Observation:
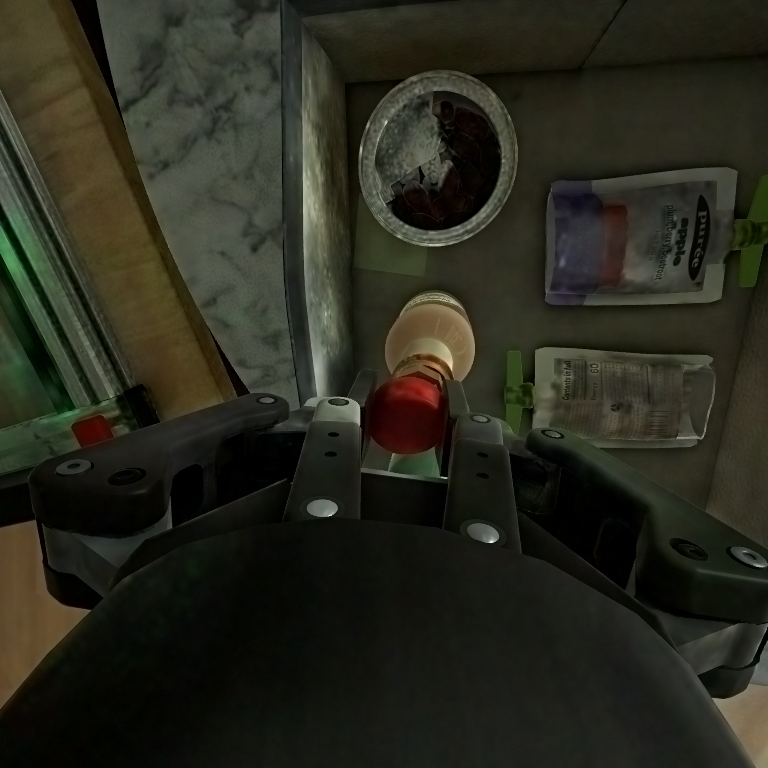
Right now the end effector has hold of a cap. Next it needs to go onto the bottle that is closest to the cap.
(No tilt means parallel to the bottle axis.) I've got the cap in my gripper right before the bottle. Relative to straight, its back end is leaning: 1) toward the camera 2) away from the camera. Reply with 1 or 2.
2
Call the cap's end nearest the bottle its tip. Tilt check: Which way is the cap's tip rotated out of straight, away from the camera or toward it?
The tip is rotated 13° toward the camera.
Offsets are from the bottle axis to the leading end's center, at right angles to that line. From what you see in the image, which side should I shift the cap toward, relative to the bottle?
The right
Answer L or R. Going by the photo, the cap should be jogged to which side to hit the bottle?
R
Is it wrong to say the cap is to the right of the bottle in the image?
Yes
